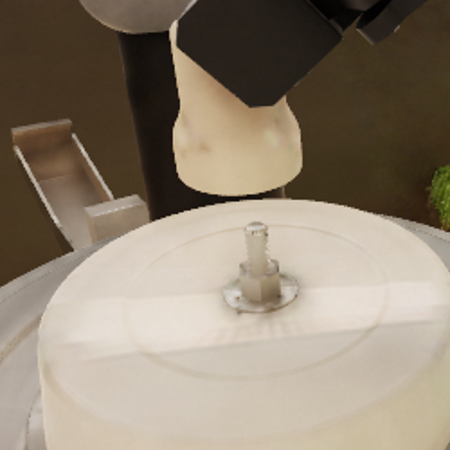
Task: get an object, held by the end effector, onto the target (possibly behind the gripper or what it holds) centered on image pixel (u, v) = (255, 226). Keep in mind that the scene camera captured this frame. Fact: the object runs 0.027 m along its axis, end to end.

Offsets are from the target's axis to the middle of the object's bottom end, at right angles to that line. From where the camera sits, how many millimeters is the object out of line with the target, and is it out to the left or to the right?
1.7 mm, to the left

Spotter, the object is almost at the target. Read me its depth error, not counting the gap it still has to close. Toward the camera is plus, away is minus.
+2.8 mm

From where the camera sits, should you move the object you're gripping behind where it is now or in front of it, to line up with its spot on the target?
Behind

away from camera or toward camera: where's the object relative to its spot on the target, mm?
toward camera, 2.8 mm
